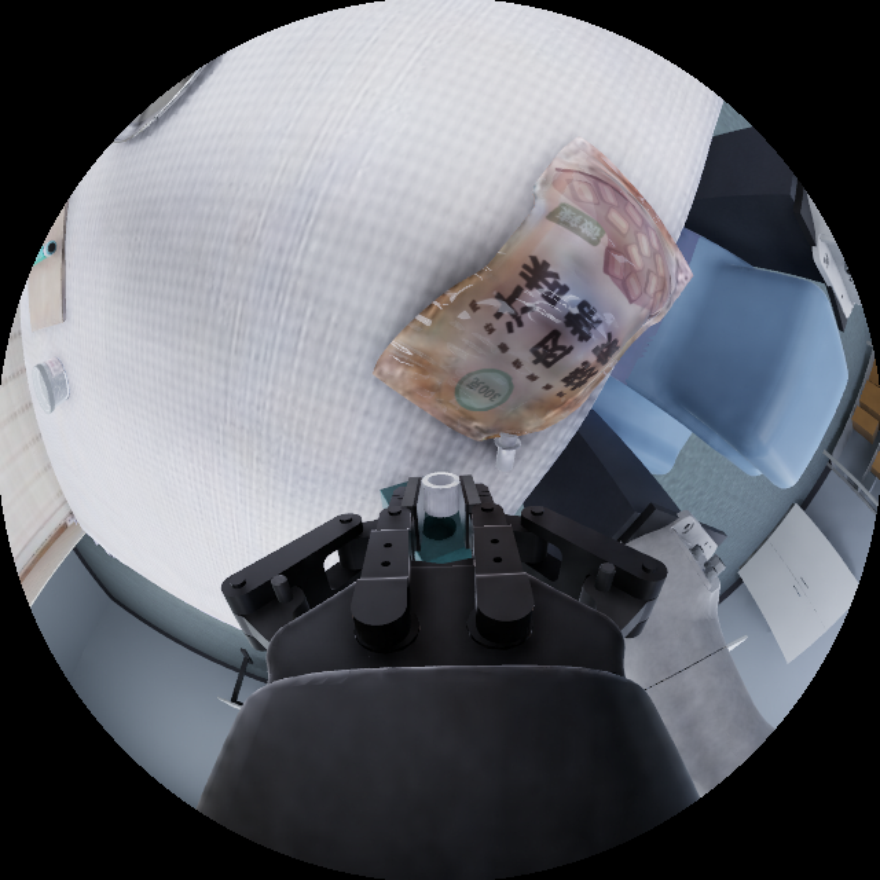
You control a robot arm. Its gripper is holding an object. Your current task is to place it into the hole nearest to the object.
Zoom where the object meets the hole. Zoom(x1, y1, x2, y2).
zoom(350, 440, 490, 580)
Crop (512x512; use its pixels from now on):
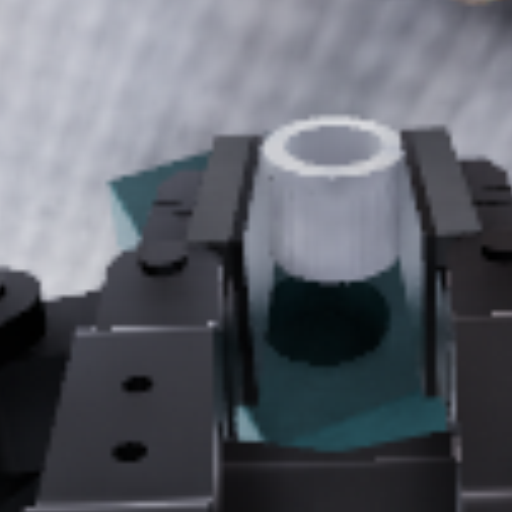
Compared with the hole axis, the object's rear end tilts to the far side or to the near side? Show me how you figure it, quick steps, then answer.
If it were straight, the object would be seen about 47° from end-on
It's seen about 60° from end-on
Its rear end leans 60 - 47 = 13° to the far side, so its leading end points to the near side
=> far side
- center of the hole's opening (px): (323, 315)
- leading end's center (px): (335, 250)
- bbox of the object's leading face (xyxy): [268, 219, 401, 285]
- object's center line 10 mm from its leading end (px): (334, 188)
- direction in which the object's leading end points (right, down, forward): [0.01, 0.96, 0.29]
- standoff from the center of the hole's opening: 14.2 mm
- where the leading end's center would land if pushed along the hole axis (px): (334, 318)
